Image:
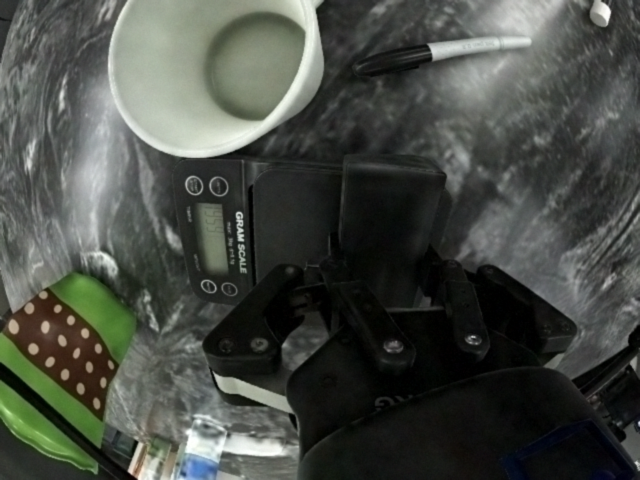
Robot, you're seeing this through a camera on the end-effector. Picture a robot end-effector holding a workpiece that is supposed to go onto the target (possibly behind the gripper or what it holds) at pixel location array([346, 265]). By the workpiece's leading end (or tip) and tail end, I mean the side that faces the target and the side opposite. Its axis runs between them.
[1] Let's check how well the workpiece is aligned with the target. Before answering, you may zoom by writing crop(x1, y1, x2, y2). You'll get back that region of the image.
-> crop(240, 30, 620, 410)
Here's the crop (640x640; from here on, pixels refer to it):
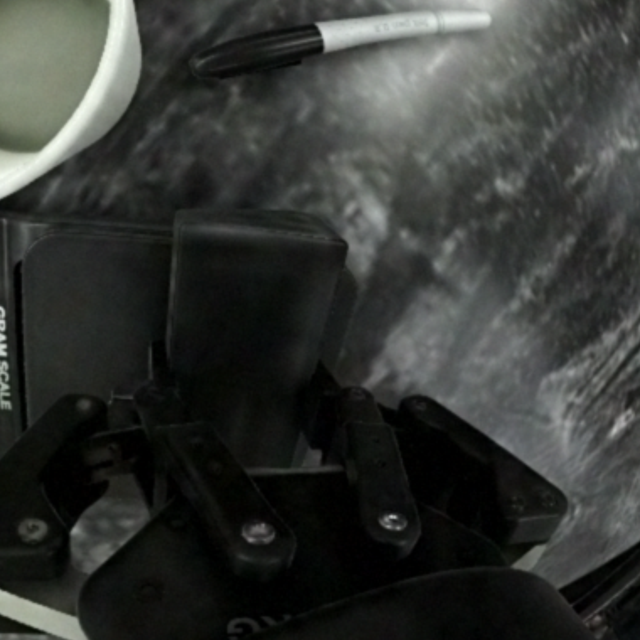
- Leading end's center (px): (226, 370)
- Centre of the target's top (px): (179, 396)
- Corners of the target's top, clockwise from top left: (19, 229), (367, 266), (286, 508), (32, 490)
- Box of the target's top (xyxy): [19, 229, 367, 508]
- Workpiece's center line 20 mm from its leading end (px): (234, 401)
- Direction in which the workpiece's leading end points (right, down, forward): [0.02, -0.49, 0.87]
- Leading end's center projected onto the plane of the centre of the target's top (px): (224, 360)
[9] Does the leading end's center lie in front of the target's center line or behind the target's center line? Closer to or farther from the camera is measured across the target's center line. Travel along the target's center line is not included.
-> In front
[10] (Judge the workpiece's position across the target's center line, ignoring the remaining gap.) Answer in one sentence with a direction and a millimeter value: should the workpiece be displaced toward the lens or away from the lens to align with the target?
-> It should be displaced 13.9 mm away from the lens.
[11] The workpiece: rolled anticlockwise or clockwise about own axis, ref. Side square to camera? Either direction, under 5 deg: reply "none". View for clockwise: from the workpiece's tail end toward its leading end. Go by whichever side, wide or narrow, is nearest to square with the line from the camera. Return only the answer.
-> Clockwise
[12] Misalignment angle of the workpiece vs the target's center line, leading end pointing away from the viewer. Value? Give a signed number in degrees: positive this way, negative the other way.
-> -1
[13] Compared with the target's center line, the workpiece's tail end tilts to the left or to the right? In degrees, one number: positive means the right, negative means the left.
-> 1
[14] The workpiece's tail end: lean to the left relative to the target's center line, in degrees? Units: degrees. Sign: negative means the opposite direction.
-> -1
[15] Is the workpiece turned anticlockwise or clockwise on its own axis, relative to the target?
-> Anticlockwise
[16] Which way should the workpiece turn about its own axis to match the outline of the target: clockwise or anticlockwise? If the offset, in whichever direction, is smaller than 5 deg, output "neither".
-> neither
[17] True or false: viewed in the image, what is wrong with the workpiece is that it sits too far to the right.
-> True
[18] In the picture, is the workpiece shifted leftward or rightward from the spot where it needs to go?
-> It's shifted rightward.
